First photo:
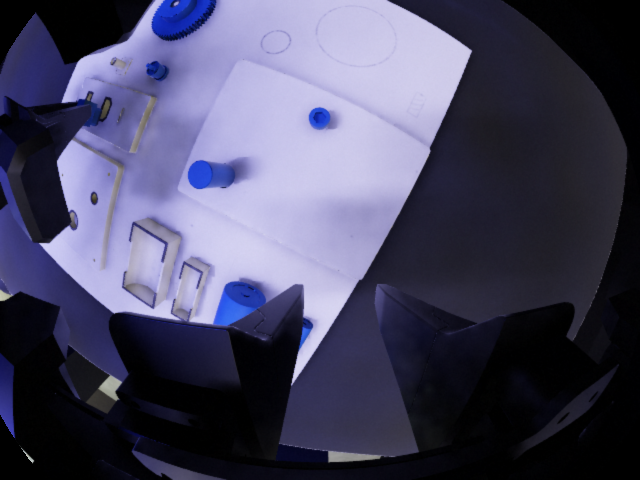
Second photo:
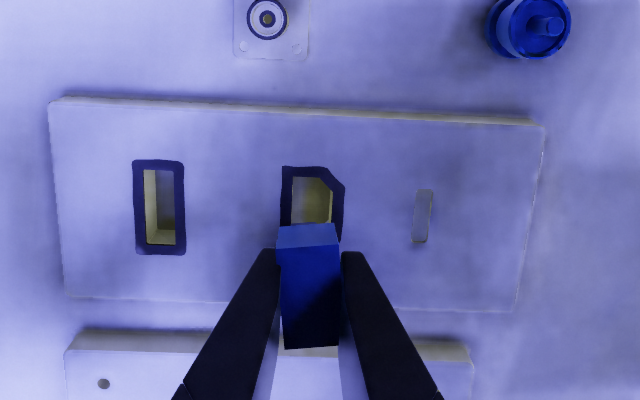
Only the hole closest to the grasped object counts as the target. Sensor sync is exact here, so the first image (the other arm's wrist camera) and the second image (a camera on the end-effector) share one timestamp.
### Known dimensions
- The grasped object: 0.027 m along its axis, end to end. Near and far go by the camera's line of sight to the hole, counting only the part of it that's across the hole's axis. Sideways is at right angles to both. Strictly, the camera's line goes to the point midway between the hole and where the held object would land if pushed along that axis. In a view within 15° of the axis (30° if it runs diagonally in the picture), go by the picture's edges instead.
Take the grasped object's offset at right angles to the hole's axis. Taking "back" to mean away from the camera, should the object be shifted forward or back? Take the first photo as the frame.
forward
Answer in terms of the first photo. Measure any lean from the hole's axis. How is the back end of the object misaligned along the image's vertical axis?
Tilted up
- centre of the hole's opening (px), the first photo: (105, 109)
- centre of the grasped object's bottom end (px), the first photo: (97, 117)
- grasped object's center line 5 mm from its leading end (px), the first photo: (94, 116)
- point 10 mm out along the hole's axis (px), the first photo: (97, 107)
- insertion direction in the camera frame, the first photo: [0.01, -0.23, 0.97]
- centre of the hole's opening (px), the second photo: (311, 213)
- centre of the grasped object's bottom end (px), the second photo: (309, 255)
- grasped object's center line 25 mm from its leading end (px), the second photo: (310, 294)
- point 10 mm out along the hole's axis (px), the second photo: (312, 227)
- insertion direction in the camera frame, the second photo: [-0.03, -0.30, 0.95]
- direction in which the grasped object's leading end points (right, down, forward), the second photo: [-0.03, -0.21, 0.98]
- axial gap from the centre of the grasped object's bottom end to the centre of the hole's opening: 5.4 mm
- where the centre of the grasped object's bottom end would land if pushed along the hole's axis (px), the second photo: (309, 246)
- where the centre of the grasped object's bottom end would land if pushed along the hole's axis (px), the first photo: (101, 118)
